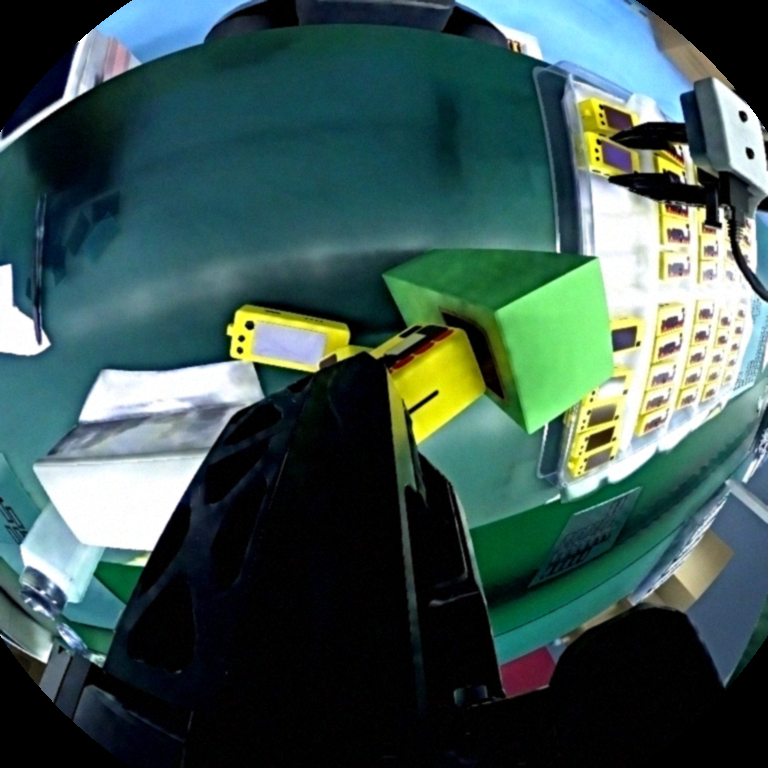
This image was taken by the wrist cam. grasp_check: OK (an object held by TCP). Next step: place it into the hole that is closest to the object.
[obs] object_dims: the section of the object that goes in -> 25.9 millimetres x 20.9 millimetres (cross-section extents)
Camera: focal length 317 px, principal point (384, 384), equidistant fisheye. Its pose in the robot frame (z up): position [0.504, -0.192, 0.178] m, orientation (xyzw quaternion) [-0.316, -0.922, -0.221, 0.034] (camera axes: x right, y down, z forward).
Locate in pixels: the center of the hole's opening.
(471, 352)
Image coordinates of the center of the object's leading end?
(452, 352)
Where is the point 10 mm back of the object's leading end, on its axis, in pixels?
(426, 370)
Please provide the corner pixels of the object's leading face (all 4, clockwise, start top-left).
(418, 320), (467, 327), (490, 390), (441, 371)
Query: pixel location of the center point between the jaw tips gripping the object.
(370, 403)
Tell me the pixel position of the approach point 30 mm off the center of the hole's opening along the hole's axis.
(383, 400)
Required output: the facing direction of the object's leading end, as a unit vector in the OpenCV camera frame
[0.81, -0.55, 0.20]
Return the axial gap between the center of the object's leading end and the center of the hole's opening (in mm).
5.2
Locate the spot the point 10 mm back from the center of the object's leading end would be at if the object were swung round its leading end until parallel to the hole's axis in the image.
(423, 368)
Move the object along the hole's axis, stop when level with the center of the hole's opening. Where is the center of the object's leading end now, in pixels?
(467, 344)
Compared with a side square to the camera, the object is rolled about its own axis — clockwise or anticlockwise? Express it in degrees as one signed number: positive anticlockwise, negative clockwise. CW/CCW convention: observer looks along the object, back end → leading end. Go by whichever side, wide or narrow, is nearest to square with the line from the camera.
-27
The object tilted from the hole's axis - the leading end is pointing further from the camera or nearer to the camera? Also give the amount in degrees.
12 degrees further
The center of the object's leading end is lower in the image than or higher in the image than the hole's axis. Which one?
Higher
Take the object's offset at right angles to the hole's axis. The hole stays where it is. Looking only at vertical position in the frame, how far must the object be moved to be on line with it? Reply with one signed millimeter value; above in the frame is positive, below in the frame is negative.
-2.6 mm
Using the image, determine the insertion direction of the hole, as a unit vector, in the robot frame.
[-0.99, 0.16, 0.00]
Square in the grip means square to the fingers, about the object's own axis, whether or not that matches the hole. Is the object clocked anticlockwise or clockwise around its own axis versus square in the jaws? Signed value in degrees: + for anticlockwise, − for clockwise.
-1
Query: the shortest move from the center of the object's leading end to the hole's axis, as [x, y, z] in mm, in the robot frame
[0.4, 2.3, 1.3]
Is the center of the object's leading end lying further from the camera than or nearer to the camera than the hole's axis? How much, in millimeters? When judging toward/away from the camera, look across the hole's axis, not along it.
0.1 mm further
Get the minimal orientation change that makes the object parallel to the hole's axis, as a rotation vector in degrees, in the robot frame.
[2, 13, 0]
